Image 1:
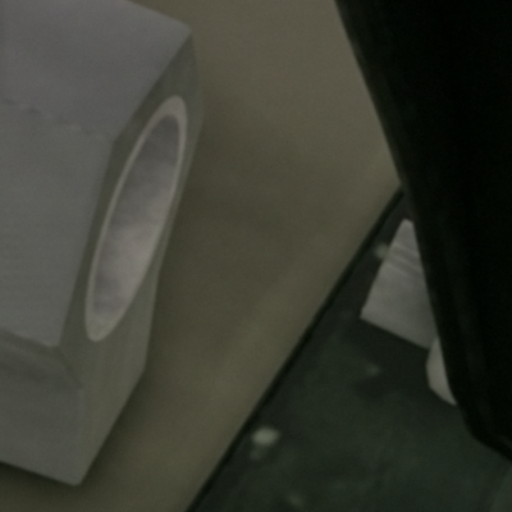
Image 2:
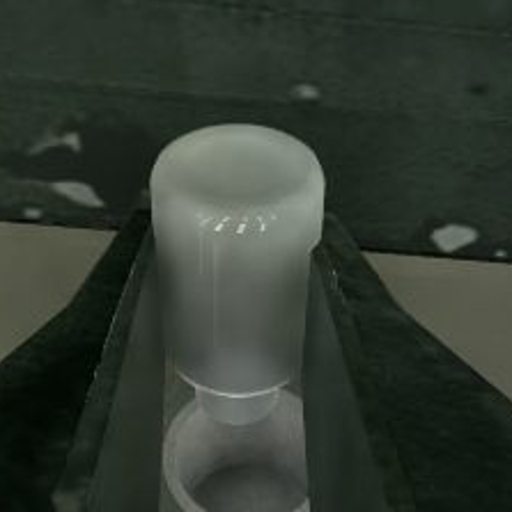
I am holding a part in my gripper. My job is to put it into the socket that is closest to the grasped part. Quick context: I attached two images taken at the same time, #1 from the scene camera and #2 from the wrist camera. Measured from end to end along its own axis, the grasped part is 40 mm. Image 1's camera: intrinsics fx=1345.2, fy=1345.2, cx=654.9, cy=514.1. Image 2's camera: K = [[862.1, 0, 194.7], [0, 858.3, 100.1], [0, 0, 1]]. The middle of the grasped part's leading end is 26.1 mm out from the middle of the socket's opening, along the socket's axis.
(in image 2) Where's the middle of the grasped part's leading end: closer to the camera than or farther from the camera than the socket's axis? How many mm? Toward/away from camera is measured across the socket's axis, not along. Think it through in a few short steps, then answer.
Image 2: leading end at [236, 389], socket at [247, 454]
Image 1: leading end at [382, 268], socket at [138, 220]
Let g be the gap along the axis, d the offset away from image 2's camera, and s the offset to the right in image 2
s ≈ -1.6 mm
In image 2 it looks 8.5 mm out along the axis: 0.49 g + 0.87 d + 0.01 s = 8.5
In image 1 it looks 25.0 mm out along the axis: 0.98 g + 0.16 d - 0.13 s = 25.0
Solving: g = 26.1 mm, d = -4.9 mm
So: Closer, 4.9 mm

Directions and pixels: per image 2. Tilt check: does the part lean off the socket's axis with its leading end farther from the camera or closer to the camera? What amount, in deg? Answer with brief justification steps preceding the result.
If it were straight, the part would be seen about 33° from end-on
It's seen about 40° from end-on
Its back end leans 40 - 33 = 7° farther from the camera, so its leading end points closer to the camera
So: Closer, 7°
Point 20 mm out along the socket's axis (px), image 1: [316, 287]
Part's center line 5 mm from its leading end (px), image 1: [423, 288]
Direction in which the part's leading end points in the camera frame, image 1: [-0.88, -0.39, -0.28]
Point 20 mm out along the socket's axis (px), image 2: [247, 384]
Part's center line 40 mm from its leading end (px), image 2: [238, 164]
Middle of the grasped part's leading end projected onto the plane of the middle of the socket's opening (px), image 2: [238, 482]
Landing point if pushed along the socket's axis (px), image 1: [146, 178]
